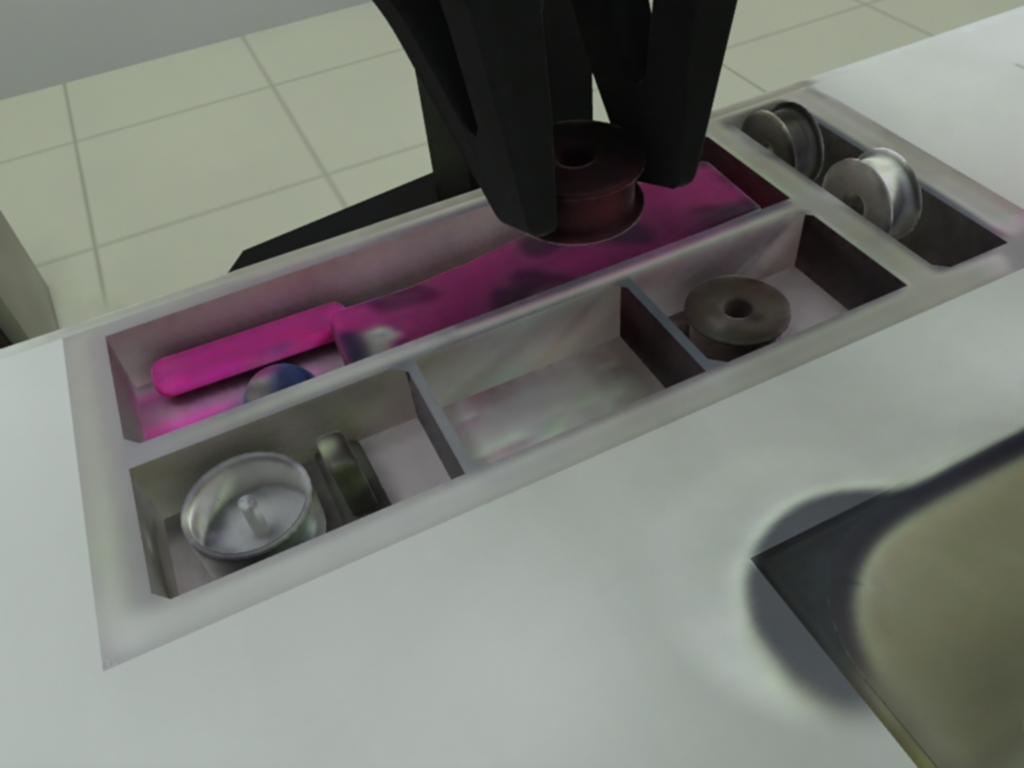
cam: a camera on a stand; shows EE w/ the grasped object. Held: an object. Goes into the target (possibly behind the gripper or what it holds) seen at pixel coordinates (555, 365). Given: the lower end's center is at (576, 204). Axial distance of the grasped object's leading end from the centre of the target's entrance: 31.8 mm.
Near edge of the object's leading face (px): (579, 245)
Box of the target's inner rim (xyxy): [413, 280, 706, 469]
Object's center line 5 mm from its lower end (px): (575, 176)
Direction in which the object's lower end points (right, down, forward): [0.08, 0.68, 0.73]
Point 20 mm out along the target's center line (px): (550, 278)
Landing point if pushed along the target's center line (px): (581, 352)
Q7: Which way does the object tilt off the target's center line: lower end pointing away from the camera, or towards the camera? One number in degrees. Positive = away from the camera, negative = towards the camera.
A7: 0
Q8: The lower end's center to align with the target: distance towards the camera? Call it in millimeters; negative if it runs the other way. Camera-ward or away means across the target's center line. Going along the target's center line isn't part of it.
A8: +3.1
